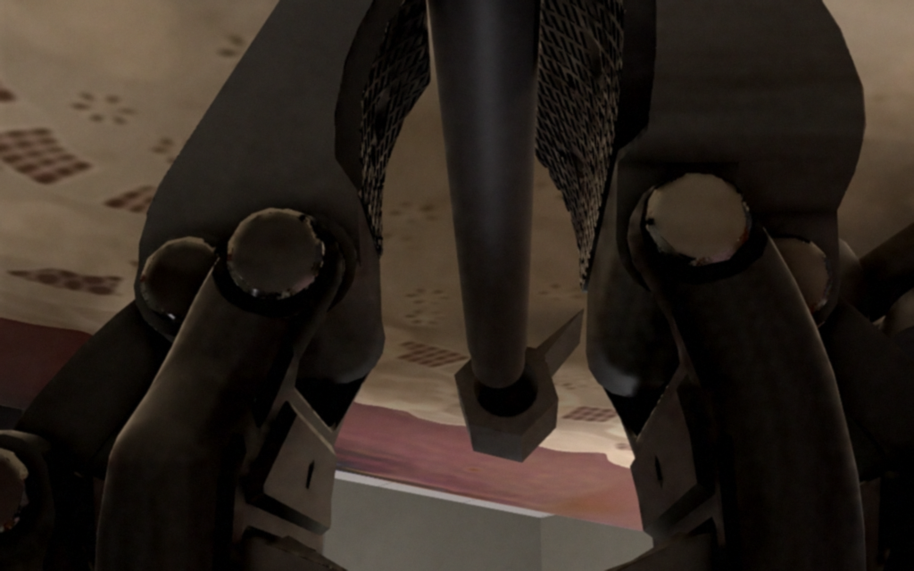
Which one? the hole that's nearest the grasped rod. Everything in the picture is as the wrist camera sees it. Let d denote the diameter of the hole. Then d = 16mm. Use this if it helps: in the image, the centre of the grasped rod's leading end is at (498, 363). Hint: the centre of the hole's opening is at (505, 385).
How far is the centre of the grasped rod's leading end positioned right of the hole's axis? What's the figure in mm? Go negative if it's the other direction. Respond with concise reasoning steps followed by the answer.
Leading end at (498, 363), hole at (505, 385)
Gap along the axis ≈ 9.7 mm
Pushed straight in, it lands at (499, 376)
Its miss has a component of 6.3 px left
Scale that way ≈ 4.01 px/mm
Offset = 6.3 / 4.01 = 1.6 mm
Answer: -1.6
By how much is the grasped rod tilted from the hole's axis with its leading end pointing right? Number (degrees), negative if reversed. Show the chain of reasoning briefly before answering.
Leading end at (498, 363)
50 mm back along its center line: (495, 285)
If it were straight, that would be at (491, 281)
The difference has a component of 3.2 px right
At about 5.01 px/mm, that's 3.2 / 5.01 = 0.6 mm
Its tail end leans asin(0.6 / 50) = 1° that way, so its leading end points left
Answer: -1
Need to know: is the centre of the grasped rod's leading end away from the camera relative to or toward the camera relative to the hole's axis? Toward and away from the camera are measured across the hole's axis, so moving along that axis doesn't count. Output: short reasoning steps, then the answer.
Leading end at (498, 363), hole at (505, 385)
Gap along the axis ≈ 9.7 mm
Pushed straight in, it lands at (499, 376)
Its miss has a component of 10.1 px away from the camera
Scale that way ≈ 3.82 px/mm
Offset = 10.1 / 3.82 = 2.6 mm
Answer: away
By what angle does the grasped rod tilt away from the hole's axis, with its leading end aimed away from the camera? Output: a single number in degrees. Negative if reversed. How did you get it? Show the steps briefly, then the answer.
If it were straight, the grasped rod would be seen about 19° from end-on
It's seen about 18° from end-on
Its tail end leans 19 - 18 = 1° toward the camera, so its leading end points away from the camera
Answer: 1
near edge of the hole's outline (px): (508, 417)
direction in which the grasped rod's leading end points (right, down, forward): [0.05, 0.38, 0.92]
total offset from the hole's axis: 3.1 mm
